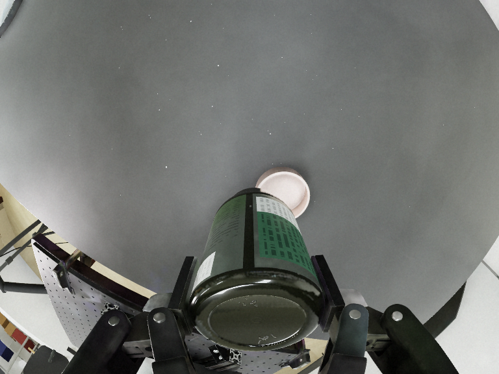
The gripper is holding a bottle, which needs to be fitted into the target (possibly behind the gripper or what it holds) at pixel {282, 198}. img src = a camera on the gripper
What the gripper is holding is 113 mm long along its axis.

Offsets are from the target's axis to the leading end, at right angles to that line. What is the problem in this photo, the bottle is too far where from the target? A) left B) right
A
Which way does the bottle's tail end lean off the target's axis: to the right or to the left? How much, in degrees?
Right, 0.8°
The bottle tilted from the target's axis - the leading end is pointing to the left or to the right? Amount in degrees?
Left, 0.8°
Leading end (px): (253, 212)
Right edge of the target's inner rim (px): (307, 194)
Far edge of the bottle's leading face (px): (258, 235)
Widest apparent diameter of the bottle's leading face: 54 px
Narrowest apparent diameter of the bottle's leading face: 48 px
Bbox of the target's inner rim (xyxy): [257, 174, 307, 220]
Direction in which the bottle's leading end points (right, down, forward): [0.00, -0.35, 0.94]
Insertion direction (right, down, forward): [0.01, -0.37, 0.93]
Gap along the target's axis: 18.9 mm
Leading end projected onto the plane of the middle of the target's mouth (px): (253, 203)
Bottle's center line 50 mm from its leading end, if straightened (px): (254, 248)
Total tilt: 1.7°
